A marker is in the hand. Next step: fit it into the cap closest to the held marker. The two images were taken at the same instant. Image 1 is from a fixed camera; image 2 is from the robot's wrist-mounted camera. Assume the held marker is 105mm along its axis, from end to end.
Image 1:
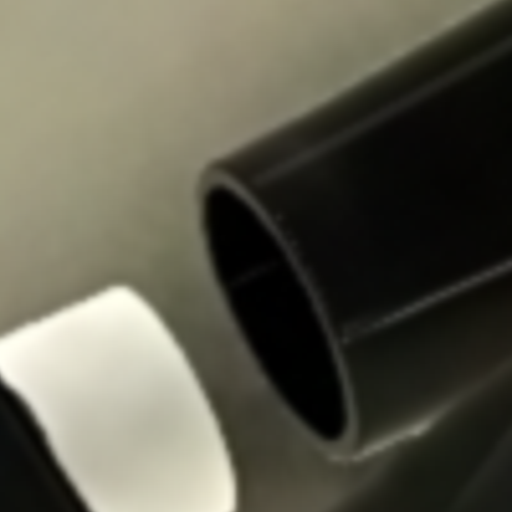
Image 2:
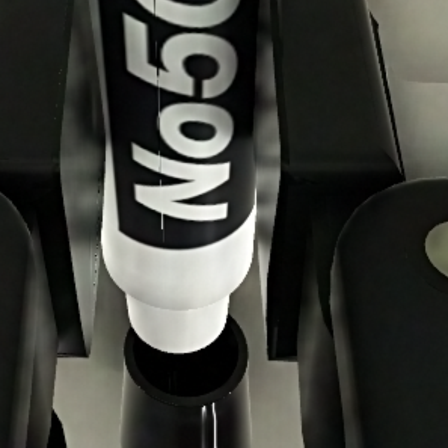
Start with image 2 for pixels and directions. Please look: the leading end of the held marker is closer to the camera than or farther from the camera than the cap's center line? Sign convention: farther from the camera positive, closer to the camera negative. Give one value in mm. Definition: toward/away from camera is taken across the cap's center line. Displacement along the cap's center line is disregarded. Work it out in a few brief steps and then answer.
Image 2: leading end at (177, 309), cap at (185, 348)
Image 1: leading end at (171, 403), cap at (275, 313)
Let g be the gap along the axis, d the offset away from image 2's camera, and s the offset to the right in image 2
s ≈ -1.0 mm
In image 2 it looks 4.5 mm out along the axis: 0.52 g + 0.86 d + 0.01 s = 4.5
In image 1 it looks 6.2 mm out along the axis: 0.96 g + 0.23 d + 0.14 s = 6.2
Solving: g = 6.3 mm, d = 1.5 mm
So: 1.5
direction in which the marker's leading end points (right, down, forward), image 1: [0.87, -0.43, 0.25]
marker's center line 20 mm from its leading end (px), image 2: (176, 204)
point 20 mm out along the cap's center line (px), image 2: (185, 251)
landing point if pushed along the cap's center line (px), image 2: (177, 337)
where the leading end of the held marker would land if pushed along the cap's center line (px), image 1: (286, 346)
